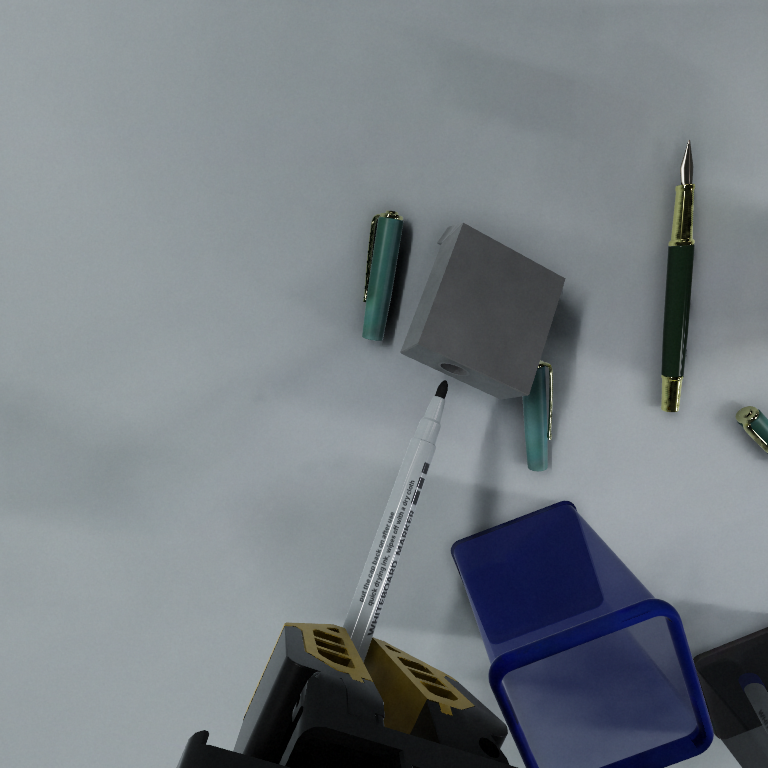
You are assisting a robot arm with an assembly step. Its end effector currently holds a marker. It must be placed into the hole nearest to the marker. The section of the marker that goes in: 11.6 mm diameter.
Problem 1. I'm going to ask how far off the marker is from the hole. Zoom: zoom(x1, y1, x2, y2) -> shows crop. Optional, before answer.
zoom(380, 340, 520, 480)
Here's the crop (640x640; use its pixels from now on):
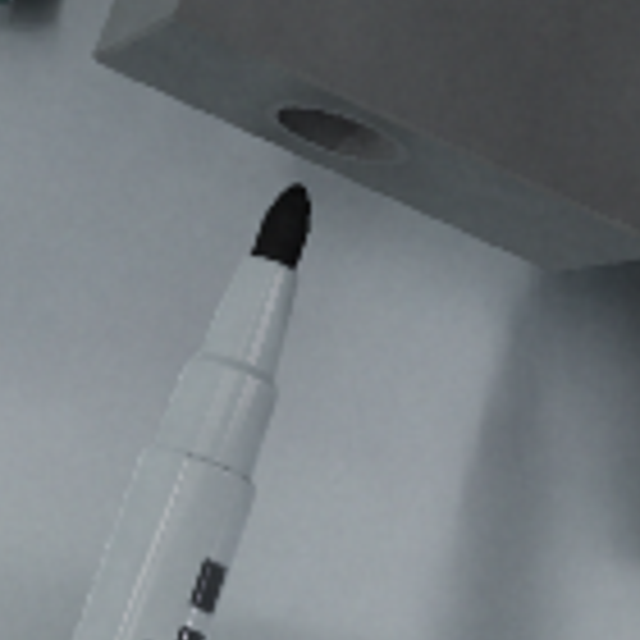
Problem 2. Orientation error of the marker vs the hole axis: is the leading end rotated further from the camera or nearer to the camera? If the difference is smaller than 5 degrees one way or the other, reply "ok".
ok
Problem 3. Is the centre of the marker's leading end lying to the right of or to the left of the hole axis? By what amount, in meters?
left, 0.002 m
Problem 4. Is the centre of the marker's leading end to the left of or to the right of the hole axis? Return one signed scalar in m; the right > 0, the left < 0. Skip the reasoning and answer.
-0.002
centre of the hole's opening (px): (337, 134)
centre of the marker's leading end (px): (300, 185)
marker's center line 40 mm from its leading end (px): (161, 579)
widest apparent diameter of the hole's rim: 127 px
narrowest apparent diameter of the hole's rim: 36 px
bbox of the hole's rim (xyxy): [277, 107, 398, 160]
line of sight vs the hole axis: 73.6 degrees
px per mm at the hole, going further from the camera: 2.9
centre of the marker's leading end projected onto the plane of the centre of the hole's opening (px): (320, 128)
